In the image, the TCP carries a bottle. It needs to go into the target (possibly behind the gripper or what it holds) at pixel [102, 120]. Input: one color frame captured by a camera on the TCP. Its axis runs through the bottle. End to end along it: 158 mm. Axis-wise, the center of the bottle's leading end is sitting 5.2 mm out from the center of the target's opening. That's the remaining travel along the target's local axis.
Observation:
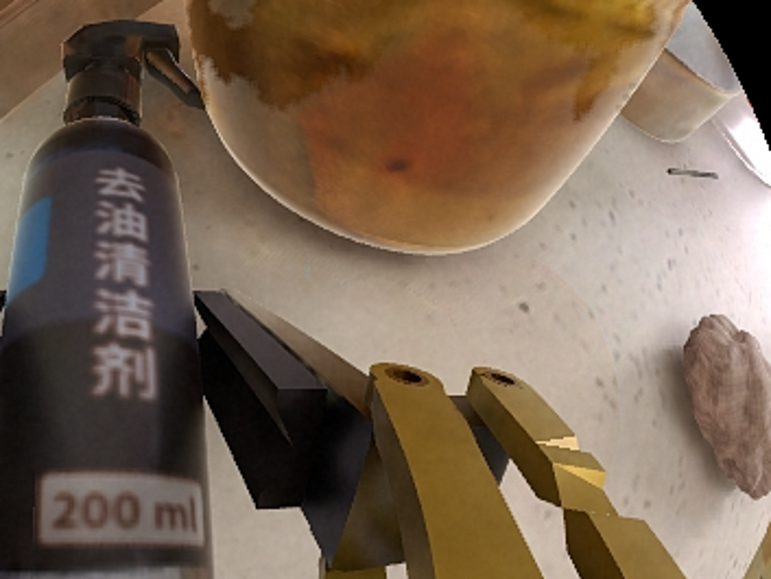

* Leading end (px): (101, 124)
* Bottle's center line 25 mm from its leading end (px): (100, 165)
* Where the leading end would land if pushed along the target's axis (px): (102, 113)
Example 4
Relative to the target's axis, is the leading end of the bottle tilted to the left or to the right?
Left
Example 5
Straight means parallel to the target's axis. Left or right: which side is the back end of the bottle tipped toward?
Right
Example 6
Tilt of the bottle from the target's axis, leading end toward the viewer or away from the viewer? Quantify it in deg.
Away, 16°
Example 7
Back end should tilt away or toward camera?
away
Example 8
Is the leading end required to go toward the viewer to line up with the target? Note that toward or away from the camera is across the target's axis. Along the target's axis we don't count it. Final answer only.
No
